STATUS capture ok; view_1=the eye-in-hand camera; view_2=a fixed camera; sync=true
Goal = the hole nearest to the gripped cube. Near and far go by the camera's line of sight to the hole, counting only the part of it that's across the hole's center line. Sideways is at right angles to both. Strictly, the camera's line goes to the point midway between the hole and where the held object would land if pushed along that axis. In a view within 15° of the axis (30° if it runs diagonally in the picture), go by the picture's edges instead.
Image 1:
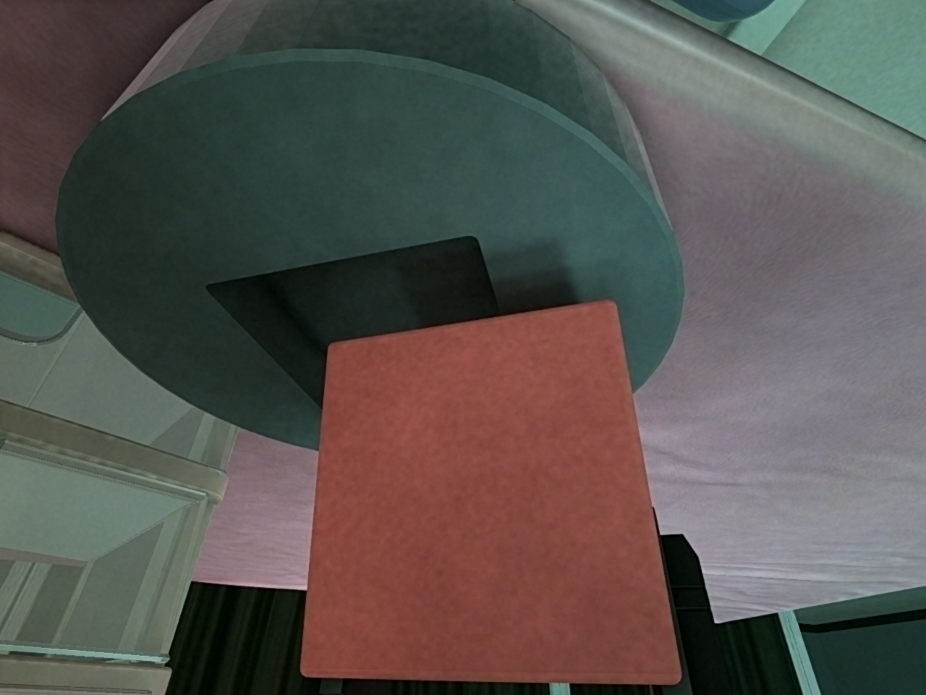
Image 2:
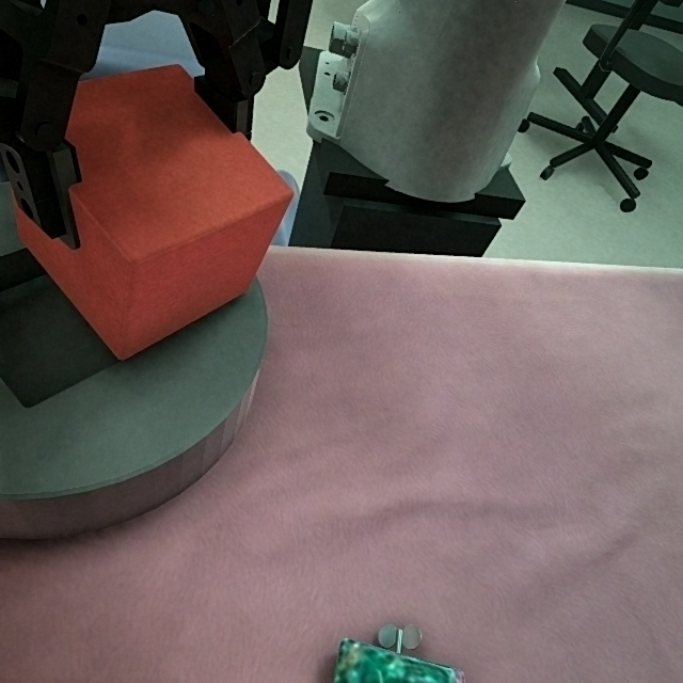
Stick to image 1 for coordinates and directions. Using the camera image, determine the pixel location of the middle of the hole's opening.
[386, 349]
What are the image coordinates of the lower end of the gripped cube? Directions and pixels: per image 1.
[493, 372]
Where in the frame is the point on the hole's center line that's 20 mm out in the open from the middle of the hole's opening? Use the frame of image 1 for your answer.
[378, 406]
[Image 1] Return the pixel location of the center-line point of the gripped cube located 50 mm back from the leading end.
[504, 559]
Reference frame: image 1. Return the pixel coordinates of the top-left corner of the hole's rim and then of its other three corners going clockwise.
[200, 285], [476, 234], [526, 397], [331, 419]
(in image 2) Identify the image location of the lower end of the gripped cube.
[141, 266]
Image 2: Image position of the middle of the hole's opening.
[68, 302]
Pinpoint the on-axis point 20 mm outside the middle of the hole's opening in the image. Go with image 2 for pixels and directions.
[60, 269]
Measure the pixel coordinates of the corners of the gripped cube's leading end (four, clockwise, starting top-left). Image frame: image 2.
[16, 237], [158, 186], [249, 290], [121, 364]
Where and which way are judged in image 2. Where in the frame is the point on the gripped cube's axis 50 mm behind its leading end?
[153, 189]
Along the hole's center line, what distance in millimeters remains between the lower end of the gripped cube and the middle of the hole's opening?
10 mm
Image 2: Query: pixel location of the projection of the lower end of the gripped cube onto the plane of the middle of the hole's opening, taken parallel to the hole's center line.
[142, 281]
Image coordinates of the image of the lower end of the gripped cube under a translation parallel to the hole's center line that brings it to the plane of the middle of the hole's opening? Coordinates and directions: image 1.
[493, 345]
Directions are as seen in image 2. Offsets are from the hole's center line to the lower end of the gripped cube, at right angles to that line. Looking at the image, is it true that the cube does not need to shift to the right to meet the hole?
Yes
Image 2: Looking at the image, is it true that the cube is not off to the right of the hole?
No
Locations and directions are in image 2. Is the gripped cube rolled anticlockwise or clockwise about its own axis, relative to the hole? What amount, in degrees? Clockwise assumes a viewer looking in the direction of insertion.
anticlockwise, 1 degree
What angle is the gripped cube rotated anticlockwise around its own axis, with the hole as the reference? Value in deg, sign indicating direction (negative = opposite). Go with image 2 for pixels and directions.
1
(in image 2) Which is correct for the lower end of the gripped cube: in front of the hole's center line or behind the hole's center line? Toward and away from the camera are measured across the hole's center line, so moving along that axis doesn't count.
behind
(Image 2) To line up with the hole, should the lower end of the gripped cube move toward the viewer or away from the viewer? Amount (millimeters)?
toward, 10 mm
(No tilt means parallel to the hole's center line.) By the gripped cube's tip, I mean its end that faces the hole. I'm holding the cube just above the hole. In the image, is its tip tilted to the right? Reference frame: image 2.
No
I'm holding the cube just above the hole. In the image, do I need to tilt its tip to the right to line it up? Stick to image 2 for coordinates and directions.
Yes
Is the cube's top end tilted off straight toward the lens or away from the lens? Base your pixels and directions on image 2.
Toward the lens, 11 degrees.
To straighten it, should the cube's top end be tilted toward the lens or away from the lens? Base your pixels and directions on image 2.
Away from the lens, 11 degrees.
